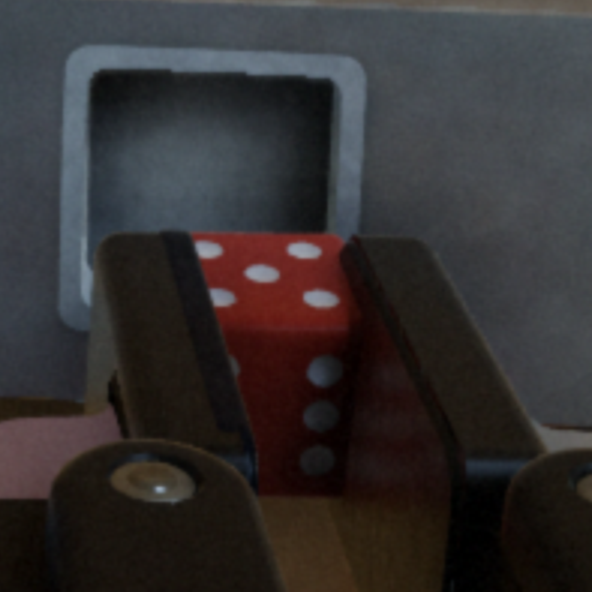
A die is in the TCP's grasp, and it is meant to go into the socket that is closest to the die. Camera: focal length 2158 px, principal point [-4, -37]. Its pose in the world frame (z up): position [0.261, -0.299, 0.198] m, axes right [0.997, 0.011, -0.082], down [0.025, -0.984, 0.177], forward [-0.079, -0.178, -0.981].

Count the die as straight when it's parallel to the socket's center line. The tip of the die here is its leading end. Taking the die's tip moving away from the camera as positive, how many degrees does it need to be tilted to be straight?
10°
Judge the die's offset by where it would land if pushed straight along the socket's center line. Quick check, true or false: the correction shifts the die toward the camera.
True
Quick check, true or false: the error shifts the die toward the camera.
False
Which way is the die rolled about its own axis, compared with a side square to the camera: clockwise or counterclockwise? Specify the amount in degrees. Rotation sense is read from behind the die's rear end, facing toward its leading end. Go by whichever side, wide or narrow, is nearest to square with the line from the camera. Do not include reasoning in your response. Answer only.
17 deg clockwise
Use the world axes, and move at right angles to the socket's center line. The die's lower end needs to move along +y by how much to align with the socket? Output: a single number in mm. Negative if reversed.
6.7
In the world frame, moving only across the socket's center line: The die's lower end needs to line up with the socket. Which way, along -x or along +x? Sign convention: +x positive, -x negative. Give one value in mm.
-2.6
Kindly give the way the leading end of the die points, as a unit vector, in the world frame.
[-0.11, 0.17, -0.98]
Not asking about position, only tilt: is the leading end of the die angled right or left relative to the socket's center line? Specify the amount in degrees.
5 deg left
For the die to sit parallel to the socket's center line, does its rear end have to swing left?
Yes
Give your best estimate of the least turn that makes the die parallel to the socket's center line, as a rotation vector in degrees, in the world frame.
[-10, -6, 0]
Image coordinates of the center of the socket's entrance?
[209, 195]
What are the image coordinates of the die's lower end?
[242, 312]
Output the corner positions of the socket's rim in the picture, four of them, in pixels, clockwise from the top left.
[87, 67], [343, 77], [330, 321], [80, 309]
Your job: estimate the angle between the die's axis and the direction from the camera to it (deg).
30
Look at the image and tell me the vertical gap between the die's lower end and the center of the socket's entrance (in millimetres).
10.1
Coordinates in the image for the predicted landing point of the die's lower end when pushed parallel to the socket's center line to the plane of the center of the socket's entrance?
[238, 272]
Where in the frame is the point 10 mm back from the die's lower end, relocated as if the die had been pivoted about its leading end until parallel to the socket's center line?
[246, 356]
